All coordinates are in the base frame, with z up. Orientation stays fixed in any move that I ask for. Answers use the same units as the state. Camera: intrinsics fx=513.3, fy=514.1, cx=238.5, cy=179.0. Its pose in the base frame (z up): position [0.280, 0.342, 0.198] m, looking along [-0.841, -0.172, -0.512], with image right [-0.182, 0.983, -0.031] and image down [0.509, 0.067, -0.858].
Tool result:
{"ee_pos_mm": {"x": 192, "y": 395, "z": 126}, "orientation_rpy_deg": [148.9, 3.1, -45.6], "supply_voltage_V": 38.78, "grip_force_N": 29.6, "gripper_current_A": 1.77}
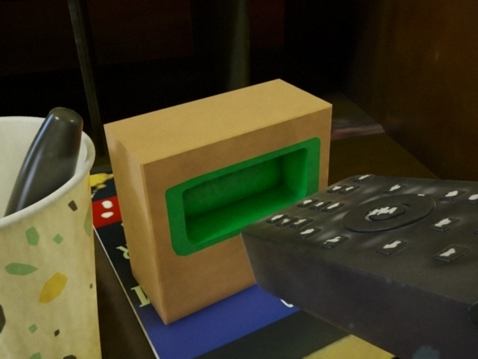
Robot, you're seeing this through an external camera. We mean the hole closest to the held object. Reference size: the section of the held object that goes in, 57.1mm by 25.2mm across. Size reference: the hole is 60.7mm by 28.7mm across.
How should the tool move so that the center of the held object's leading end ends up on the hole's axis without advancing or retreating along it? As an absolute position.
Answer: {"x": 196, "y": 391, "z": 126}
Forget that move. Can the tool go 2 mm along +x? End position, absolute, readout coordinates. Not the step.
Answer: {"x": 194, "y": 395, "z": 126}
